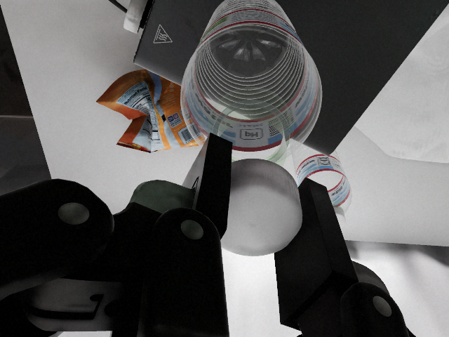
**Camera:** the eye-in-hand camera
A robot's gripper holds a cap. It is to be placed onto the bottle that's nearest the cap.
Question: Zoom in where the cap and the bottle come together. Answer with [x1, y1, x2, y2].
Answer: [170, 80, 370, 280]
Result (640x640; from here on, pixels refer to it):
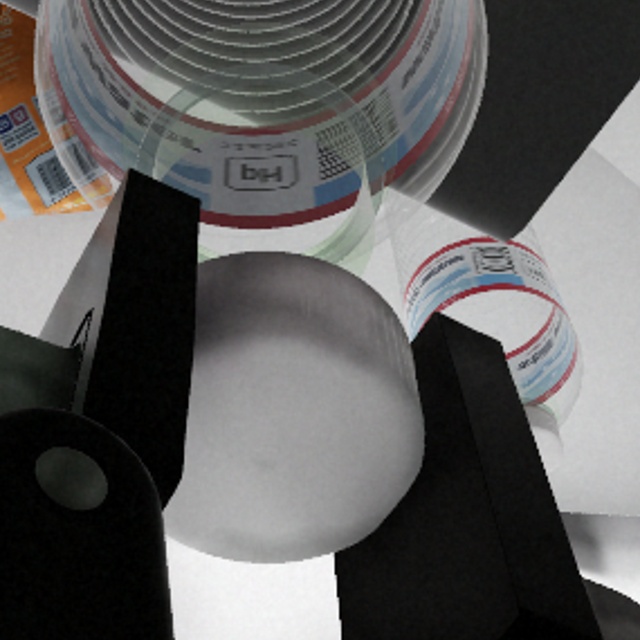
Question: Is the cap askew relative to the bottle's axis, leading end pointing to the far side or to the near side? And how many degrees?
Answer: 0 degrees
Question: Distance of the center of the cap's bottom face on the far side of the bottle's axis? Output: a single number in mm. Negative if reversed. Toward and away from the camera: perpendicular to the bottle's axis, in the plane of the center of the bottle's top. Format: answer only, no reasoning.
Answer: 4.2
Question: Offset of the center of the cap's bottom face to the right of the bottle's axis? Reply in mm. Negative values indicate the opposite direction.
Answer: 0.3
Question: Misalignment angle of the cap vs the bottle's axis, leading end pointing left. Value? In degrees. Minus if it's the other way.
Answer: 0
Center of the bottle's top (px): (259, 185)
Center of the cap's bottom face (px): (263, 377)
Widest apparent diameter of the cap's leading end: 297 px
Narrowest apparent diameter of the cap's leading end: 236 px
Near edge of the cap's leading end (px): (263, 250)
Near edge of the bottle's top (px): (258, 66)
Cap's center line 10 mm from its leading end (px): (265, 449)
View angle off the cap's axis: 37 degrees
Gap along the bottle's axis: 30.1 mm
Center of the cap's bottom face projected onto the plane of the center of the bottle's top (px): (262, 217)
